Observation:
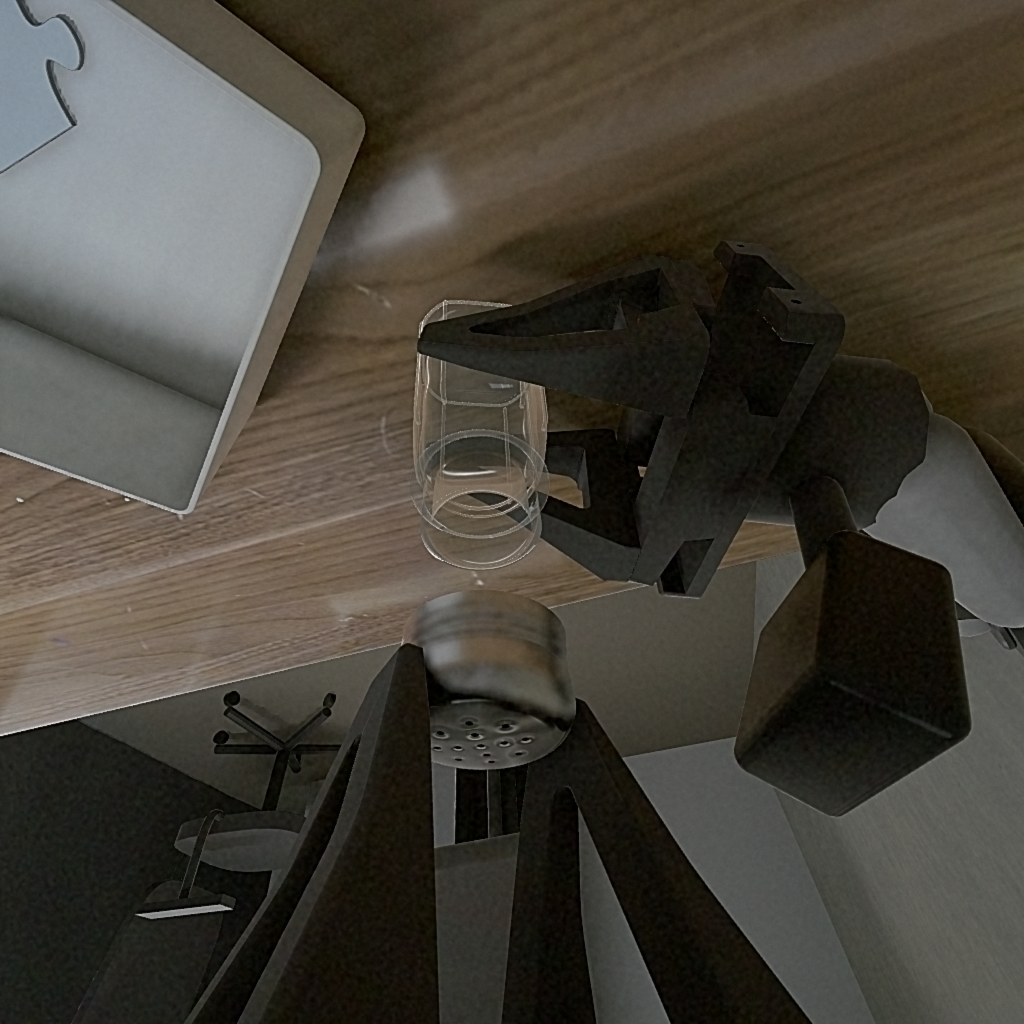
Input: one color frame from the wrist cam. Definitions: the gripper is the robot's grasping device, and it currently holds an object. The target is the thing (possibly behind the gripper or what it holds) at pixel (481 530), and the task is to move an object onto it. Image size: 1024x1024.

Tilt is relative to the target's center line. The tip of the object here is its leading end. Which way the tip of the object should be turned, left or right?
It should be turned to the left.
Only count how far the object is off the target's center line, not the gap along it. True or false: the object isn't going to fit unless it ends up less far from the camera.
True
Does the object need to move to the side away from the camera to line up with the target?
No
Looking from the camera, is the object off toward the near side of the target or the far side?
Far side
